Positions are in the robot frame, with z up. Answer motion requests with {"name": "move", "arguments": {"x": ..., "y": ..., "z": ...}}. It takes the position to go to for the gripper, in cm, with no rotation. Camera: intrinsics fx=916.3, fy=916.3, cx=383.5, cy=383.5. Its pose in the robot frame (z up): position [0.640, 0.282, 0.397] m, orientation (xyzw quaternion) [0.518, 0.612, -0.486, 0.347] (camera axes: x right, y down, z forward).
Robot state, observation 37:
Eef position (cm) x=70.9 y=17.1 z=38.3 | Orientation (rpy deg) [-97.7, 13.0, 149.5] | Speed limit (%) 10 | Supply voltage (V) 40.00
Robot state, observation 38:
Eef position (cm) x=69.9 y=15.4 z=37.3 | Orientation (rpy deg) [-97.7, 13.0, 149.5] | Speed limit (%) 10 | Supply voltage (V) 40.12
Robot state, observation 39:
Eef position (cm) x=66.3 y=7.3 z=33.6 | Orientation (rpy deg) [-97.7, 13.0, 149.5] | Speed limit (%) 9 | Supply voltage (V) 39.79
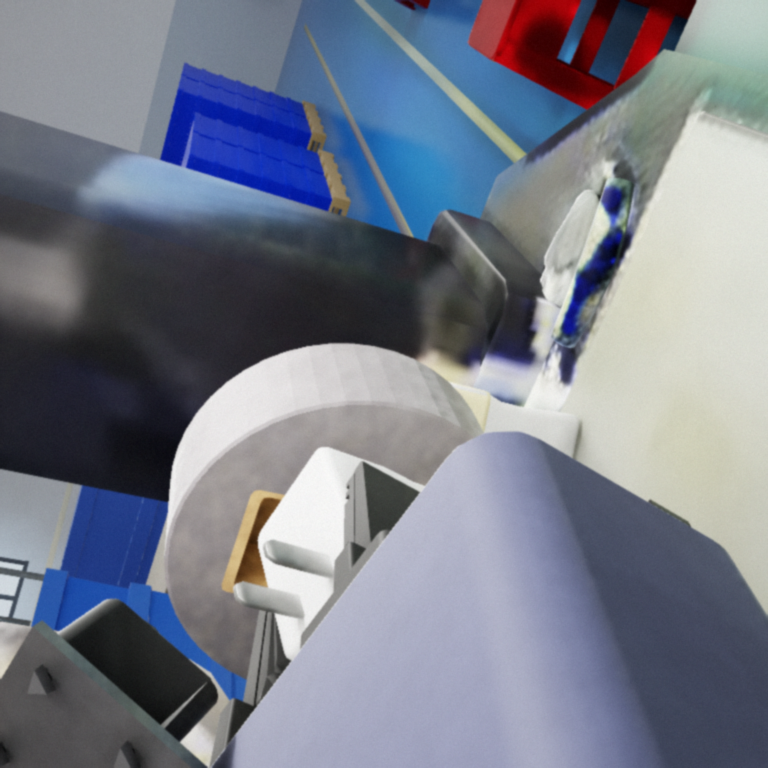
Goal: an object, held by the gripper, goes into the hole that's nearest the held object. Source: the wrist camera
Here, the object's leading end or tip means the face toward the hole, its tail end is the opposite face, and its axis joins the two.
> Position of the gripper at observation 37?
x=70.9 y=17.1 z=38.3

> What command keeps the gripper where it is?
{"name": "move", "arguments": {"x": 66.3, "y": 7.3, "z": 33.6}}
